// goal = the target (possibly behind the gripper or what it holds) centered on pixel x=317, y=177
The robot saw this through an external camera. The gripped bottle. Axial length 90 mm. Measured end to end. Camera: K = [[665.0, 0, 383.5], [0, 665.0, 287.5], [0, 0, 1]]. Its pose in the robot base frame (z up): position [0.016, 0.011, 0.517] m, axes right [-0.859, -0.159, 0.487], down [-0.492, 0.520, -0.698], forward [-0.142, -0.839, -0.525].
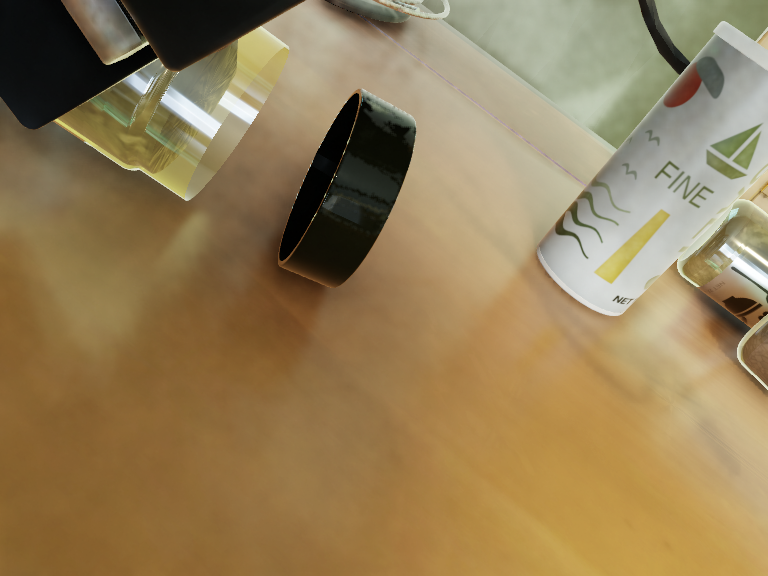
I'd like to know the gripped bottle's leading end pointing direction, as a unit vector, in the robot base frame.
[-1.00, 0.01, -0.09]
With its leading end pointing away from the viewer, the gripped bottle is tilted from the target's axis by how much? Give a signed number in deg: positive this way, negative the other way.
-7.4
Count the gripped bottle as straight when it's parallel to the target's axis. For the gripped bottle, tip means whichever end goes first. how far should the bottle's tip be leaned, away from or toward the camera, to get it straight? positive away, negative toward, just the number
+7.4°
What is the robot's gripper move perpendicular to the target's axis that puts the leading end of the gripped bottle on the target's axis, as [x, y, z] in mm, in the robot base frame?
[-0.2, 1.0, -2.6]
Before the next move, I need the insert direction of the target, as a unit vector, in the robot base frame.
[-0.98, -0.18, 0.01]
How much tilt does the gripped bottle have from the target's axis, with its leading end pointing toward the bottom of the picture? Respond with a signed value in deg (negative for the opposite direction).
9.6
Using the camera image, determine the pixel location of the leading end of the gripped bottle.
(237, 125)
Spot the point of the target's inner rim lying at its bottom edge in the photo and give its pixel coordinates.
(279, 259)
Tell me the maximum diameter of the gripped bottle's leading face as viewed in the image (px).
184
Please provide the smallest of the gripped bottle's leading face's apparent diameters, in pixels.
25
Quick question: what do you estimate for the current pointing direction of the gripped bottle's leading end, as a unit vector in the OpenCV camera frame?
[0.81, 0.55, 0.18]
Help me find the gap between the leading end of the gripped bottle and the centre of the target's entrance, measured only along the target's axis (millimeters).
20.4
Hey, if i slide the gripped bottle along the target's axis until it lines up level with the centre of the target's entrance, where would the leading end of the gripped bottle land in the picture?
(322, 166)
